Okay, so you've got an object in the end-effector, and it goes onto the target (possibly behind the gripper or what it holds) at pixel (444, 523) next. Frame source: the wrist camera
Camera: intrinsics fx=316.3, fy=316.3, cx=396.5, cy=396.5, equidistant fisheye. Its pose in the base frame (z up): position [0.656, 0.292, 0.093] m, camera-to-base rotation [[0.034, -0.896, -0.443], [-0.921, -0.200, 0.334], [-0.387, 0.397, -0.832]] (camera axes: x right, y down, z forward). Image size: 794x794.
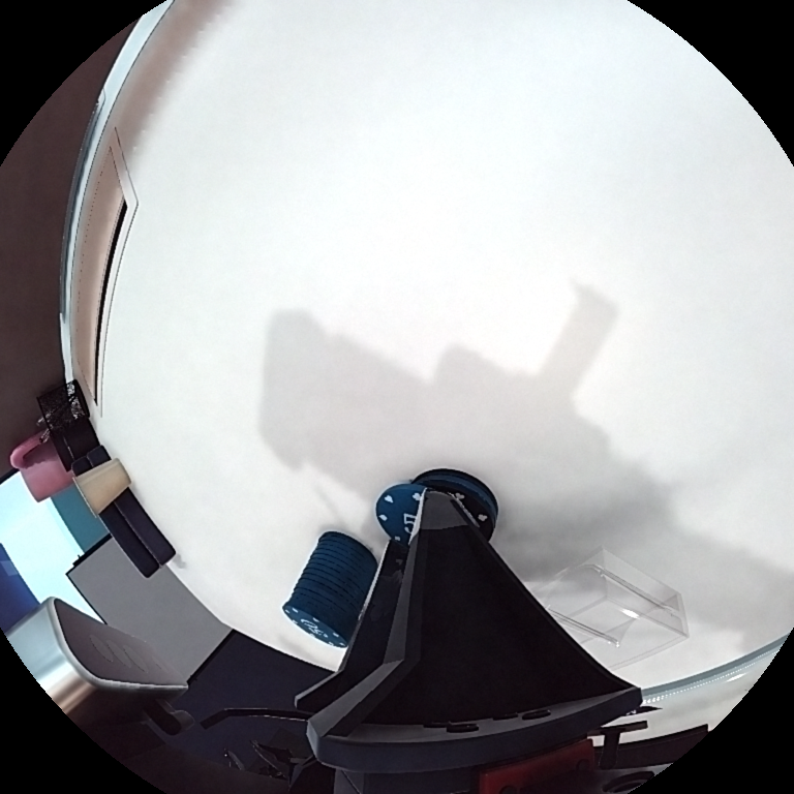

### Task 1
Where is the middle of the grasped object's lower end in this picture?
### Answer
(424,521)

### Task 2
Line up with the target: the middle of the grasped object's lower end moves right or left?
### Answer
Right

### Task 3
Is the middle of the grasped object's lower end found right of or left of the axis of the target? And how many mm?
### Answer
7 mm left

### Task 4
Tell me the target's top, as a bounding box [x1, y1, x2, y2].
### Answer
[398, 485, 493, 554]

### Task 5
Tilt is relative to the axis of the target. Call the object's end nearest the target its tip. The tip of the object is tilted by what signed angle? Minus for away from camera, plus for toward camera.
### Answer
+3°

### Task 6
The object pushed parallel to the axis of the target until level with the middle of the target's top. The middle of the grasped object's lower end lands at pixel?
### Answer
(427,514)

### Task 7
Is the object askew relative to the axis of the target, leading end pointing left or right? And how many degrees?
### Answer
2 deg right

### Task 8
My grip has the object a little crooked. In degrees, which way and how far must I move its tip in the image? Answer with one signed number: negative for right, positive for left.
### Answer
2°

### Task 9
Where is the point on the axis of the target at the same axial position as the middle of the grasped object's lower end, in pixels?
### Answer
(441,530)

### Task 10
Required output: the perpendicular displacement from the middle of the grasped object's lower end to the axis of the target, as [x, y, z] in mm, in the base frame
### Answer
[-2.2, -7.0, 0.0]

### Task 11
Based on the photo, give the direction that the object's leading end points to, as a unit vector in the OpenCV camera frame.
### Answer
[0.43, -0.44, 0.79]

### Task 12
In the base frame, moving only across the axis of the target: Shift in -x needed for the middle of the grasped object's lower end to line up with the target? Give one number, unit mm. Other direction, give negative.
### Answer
+2

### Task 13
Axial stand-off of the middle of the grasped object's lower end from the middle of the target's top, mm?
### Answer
4 mm

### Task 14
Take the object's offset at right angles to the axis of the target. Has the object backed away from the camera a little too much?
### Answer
No

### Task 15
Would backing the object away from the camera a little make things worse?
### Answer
No

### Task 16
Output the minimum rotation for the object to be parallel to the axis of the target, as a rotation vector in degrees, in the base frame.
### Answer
[3, 3, 0]

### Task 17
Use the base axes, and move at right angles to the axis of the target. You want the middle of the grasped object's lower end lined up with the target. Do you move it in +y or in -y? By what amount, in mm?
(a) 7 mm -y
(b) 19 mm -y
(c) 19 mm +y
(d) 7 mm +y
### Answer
a

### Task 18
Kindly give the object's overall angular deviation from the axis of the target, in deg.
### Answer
4
